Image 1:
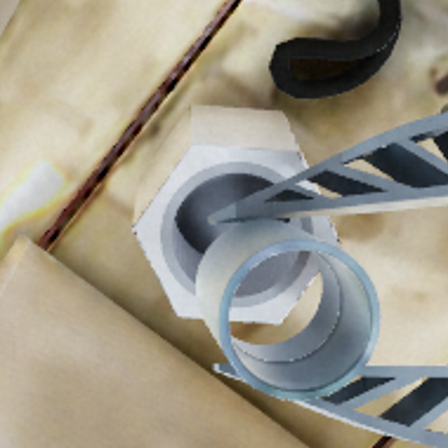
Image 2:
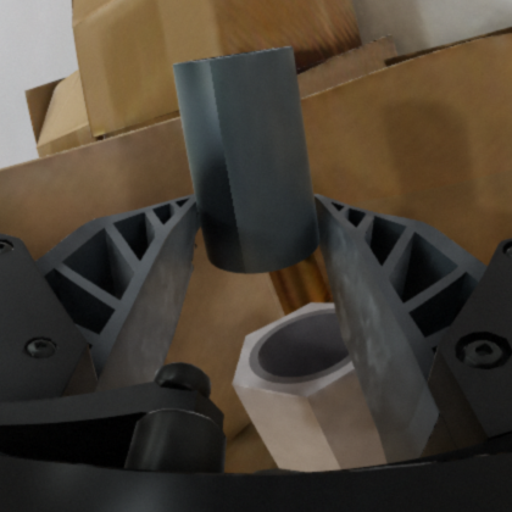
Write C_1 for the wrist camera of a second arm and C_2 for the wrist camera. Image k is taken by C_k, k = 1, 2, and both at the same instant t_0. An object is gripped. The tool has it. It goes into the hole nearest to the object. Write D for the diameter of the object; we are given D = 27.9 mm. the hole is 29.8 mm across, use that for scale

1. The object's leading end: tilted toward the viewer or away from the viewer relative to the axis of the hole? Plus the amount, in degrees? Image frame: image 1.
Away, 10°
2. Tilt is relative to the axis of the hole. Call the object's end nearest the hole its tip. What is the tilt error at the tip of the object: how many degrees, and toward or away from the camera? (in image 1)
10° away from the camera
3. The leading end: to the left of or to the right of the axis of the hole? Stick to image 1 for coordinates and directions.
Right
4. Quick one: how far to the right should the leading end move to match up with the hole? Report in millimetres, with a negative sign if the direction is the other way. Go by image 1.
-4
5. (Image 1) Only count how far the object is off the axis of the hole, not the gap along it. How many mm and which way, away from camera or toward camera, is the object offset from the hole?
2 mm away from the camera.
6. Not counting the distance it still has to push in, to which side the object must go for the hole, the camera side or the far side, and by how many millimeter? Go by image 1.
To the camera side, 2 mm.
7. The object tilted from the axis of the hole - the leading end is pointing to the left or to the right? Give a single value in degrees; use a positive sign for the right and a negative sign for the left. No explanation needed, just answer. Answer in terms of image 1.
-6
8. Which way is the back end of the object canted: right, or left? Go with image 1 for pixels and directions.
It's canted right.
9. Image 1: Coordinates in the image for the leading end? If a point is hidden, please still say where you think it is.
[263, 286]
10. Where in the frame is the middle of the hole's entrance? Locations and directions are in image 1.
[236, 236]
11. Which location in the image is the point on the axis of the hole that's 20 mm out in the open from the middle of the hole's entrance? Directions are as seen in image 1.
[240, 260]
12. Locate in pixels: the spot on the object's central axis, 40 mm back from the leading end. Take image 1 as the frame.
[293, 313]
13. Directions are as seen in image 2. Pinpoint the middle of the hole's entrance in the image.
[309, 343]
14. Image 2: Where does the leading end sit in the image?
[263, 246]
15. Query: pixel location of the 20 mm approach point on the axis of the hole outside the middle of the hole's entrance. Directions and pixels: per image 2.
[286, 287]
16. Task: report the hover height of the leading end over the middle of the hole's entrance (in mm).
35 mm
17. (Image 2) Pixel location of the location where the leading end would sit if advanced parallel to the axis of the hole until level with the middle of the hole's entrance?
[305, 352]
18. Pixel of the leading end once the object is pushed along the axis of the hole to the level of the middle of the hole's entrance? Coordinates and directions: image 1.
[254, 240]
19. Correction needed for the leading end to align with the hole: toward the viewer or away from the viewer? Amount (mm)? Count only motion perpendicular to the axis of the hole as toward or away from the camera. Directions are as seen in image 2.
Away, 4 mm
